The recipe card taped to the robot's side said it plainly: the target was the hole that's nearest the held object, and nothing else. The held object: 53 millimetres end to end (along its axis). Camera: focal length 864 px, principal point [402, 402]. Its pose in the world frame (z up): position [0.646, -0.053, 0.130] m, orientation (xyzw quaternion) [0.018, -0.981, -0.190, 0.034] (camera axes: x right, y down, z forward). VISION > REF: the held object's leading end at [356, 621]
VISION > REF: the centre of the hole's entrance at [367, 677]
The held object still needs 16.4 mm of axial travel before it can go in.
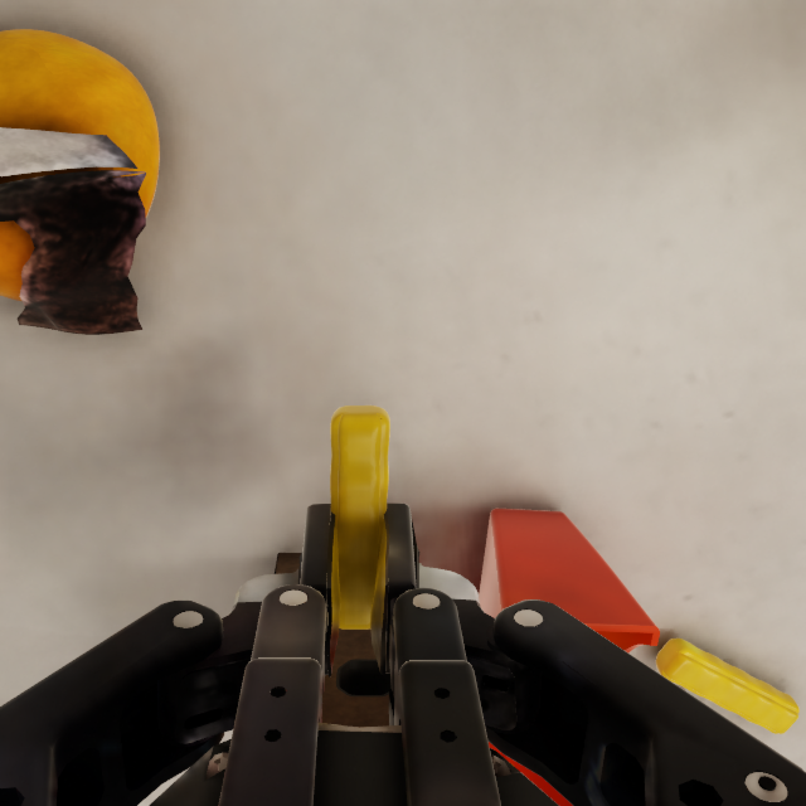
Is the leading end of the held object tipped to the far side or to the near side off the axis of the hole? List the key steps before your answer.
If it were straight, the held object would be seen about 54° from end-on
It's seen about 60° from end-on
Its rear end leans 60 - 54 = 6° to the far side, so its leading end points to the near side
Answer: near side

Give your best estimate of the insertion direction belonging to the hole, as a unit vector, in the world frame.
[0.00, 1.00, 0.00]

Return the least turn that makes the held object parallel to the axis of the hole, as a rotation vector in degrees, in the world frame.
[-6, 0, -1]

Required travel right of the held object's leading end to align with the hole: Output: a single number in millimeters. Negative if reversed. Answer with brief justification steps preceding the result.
Leading end at [356, 621], hole at [367, 677]
Gap along the axis ≈ 16.4 mm
Pushed straight in, it lands at [354, 676]
Its miss has a component of 12.7 px left
Scale that way ≈ 4.05 px/mm
Offset = 12.7 / 4.05 = 3.1 mm
Answer: 3.1

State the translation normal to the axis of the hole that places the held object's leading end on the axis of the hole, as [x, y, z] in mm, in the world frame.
[-3.1, 0.0, 0.4]

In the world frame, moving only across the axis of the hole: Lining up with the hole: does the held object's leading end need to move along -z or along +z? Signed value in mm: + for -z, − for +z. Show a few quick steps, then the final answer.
Move right ≈ 3.1 mm, along [-1.00, 0.00, 0.04]
Move to the far side ≈ -0.3 mm, along [-0.04, 0.00, -1.00]
z: 3.1 × 0.04 + -0.3 × -1.0 = 0.4 mm
Answer: -0.4
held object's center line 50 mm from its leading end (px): [359, 422]
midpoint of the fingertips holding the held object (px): [357, 542]
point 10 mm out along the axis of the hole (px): [368, 644]
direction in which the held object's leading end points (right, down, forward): [-0.03, 0.96, 0.28]
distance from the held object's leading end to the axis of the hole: 3.2 mm
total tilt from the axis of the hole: 6°
